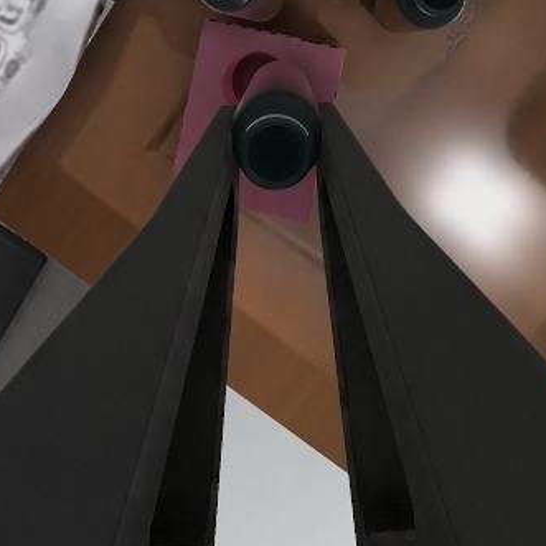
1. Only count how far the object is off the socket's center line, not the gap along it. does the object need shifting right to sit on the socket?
no

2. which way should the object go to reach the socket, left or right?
left

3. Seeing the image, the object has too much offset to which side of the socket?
The right

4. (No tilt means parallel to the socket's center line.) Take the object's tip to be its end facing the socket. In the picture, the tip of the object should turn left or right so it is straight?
right

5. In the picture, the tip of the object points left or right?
left

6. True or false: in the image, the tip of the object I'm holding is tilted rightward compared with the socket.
False

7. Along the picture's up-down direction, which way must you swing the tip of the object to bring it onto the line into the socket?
Downward

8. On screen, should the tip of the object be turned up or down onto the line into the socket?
down

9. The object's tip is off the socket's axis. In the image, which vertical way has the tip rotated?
Up
